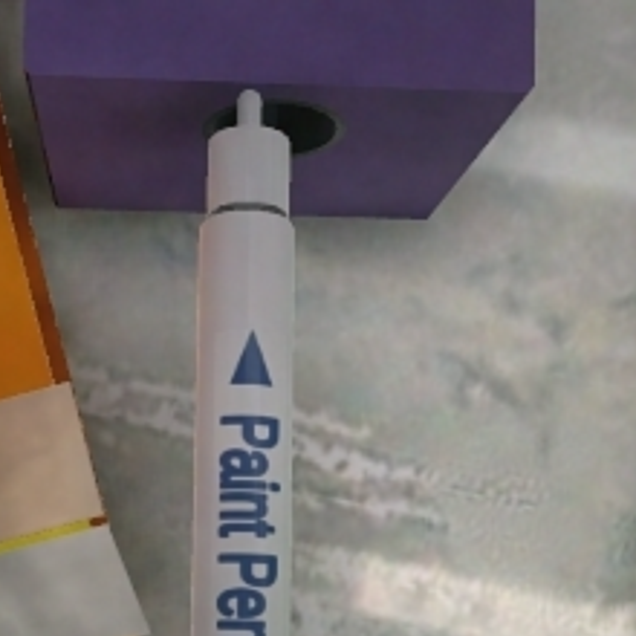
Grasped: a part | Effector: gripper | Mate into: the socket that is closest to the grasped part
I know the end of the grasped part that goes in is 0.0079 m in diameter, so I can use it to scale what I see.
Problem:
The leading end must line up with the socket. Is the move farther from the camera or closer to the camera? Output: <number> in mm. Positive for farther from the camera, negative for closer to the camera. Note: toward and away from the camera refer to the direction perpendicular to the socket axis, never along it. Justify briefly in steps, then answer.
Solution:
Leading end at (249, 91), socket at (273, 131)
Gap along the axis ≈ 0.9 mm
Pushed straight in, it lands at (250, 82)
Its miss has a component of 49.8 px closer to the camera
Scale that way ≈ 4.21 px/mm
Offset = 49.8 / 4.21 = 11.8 mm
Answer: 11.8

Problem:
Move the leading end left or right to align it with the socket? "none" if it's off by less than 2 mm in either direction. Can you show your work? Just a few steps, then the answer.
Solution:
Leading end at (249, 91), socket at (273, 131)
Gap along the axis ≈ 0.9 mm
Pushed straight in, it lands at (250, 82)
Its miss has a component of 24.5 px left
Scale that way ≈ 9.66 px/mm
Offset = 24.5 / 9.66 = 2.5 mm
Answer: right

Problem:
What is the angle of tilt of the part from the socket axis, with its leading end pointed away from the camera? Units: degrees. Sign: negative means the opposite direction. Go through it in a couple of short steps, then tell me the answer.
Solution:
Leading end at (249, 91)
30 mm back along its center line: (245, 389)
If it were straight, that would be at (245, 395)
The difference has a component of 4.5 px closer to the camera
At about 1.79 px/mm, that's 4.5 / 1.79 = 2.5 mm
Its back end leans asin(2.5 / 30) = 5° that way, so its leading end points farther from the camera
Answer: 5

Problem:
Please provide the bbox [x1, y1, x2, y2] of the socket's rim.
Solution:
[211, 104, 336, 156]

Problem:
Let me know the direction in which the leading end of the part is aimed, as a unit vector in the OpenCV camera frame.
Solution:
[0.02, -0.99, 0.10]
